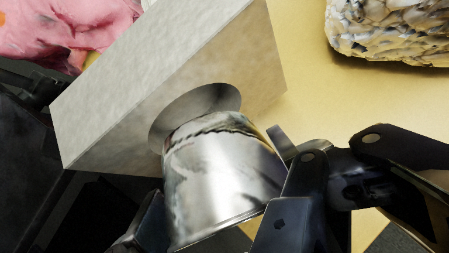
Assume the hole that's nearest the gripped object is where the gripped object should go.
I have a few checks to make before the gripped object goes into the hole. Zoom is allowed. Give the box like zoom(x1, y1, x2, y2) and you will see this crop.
zoom(60, 3, 310, 253)
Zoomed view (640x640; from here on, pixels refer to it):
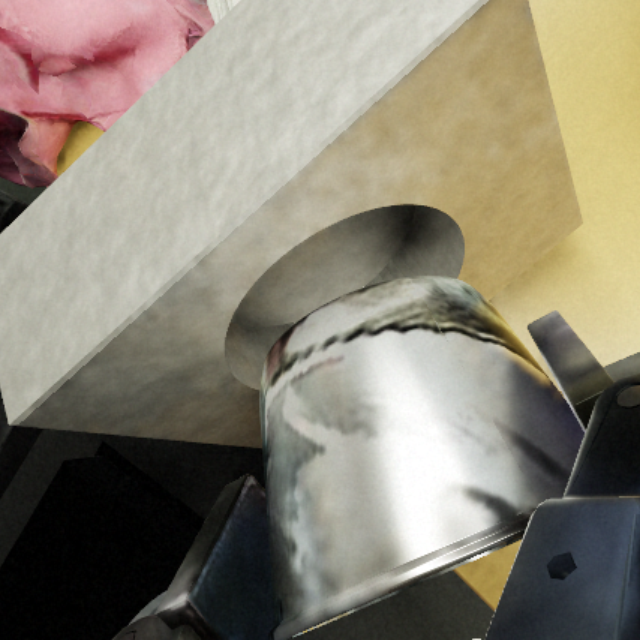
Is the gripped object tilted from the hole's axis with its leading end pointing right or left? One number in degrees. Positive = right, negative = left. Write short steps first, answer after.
Leading end at (374, 338)
50 mm back along its center line: (450, 536)
If it were straight, that would be at (489, 513)
The difference has a component of 46.0 px left
At about 4.71 px/mm, that's 46.0 / 4.71 = 9.8 mm
Its back end leans asin(9.8 / 50) = 11° that way, so its leading end points right
=> 11
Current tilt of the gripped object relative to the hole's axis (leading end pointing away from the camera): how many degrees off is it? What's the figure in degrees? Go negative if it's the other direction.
-2
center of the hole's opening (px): (355, 309)
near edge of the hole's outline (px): (308, 237)
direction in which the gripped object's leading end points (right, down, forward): [-0.36, -0.83, 0.42]
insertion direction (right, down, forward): [-0.53, -0.72, 0.44]
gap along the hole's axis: 10.4 mm
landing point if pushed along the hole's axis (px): (355, 309)
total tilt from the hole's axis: 12°
